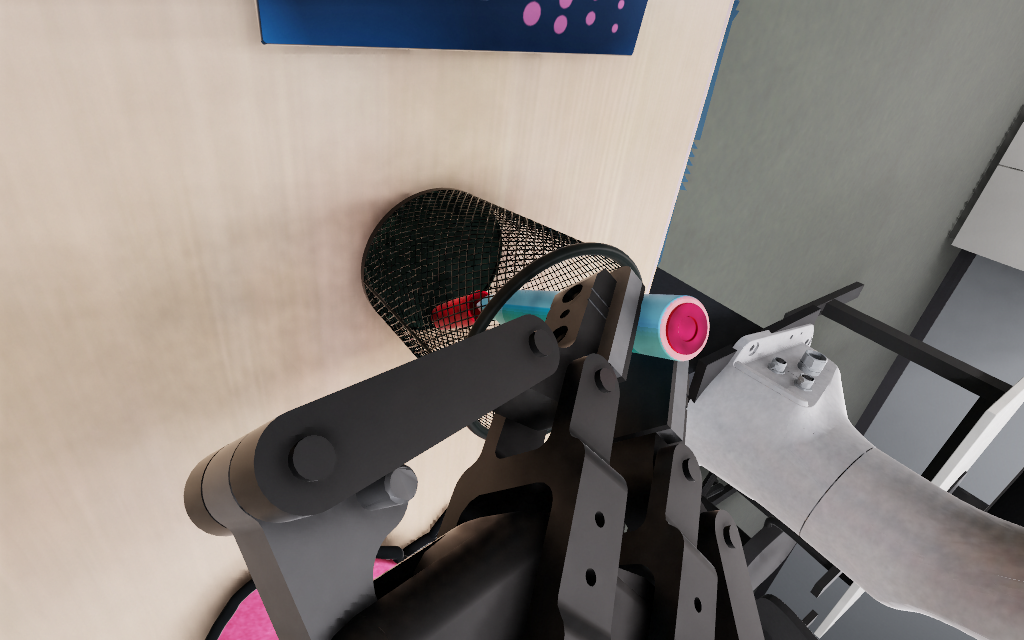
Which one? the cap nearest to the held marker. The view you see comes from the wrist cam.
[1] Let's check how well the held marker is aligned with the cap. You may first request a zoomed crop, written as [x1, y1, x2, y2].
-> [420, 260, 520, 360]
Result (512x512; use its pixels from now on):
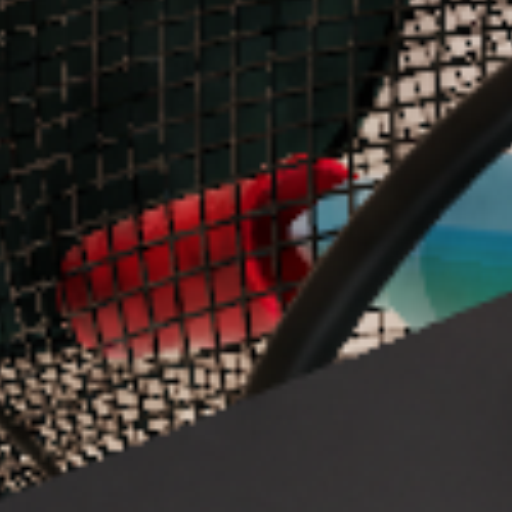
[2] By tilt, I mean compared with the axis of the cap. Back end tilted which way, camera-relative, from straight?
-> Toward the camera.
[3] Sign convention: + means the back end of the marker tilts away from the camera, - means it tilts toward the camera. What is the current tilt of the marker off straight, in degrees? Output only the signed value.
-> -10
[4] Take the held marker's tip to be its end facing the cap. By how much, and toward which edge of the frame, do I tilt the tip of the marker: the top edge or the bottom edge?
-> 8° toward the bottom edge
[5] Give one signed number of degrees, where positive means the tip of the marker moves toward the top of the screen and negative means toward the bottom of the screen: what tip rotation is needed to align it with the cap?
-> -8
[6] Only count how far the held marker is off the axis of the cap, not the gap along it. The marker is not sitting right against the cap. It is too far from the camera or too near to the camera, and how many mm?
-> Too near to the camera, by 3.3 mm.
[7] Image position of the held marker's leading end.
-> (304, 233)
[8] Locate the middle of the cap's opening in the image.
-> (318, 241)
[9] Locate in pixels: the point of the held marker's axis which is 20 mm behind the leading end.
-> (392, 243)
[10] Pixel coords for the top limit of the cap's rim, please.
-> (299, 168)
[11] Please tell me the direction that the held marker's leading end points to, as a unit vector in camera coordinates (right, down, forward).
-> [-0.43, -0.07, 0.90]
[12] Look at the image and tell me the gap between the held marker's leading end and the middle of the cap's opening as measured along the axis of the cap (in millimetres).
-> 3.5
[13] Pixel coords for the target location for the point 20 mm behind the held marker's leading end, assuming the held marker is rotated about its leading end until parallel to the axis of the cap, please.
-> (420, 202)
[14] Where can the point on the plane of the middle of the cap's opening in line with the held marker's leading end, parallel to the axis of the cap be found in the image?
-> (285, 238)
